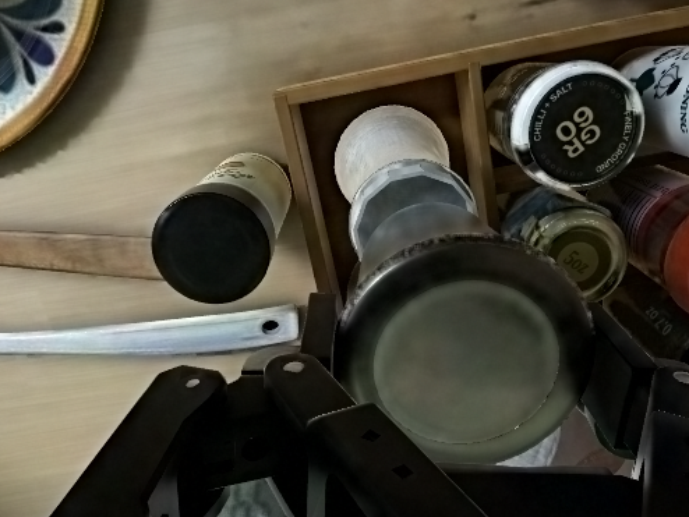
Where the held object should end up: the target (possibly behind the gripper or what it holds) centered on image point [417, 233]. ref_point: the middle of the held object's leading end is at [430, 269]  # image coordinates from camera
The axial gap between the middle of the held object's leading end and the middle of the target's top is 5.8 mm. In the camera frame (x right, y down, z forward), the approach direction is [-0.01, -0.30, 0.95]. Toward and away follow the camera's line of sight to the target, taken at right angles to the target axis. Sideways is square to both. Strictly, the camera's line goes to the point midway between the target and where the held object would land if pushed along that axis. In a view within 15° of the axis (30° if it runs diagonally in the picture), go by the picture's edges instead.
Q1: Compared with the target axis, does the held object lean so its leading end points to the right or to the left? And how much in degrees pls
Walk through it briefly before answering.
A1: Leading end at [430, 269]
50 mm back along its center line: [456, 339]
If it were straight, that would be at [454, 336]
The difference has a component of 0.5 px to the right
At about 3.85 px/mm, that's 0.5 / 3.85 = 0.1 mm
Its rear end leans asin(0.1 / 50) = 0° that way
Answer: 0°

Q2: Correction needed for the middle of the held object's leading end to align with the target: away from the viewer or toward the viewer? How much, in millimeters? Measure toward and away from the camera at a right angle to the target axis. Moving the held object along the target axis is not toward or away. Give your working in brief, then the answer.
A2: Leading end at [430, 269], target at [417, 233]
Gap along the axis ≈ 5.8 mm
Pushed straight on, it lands at [428, 264]
Its miss has a component of 32.4 px away from the viewer
Scale that way ≈ 2.71 px/mm
Offset = 32.4 / 2.71 = 12.0 mm
Answer: toward, 12.0 mm
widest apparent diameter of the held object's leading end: 142 px
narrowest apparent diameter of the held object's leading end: 129 px
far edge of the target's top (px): [437, 289]
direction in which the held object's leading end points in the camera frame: [-0.02, -0.32, 0.95]
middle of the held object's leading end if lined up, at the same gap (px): [418, 238]
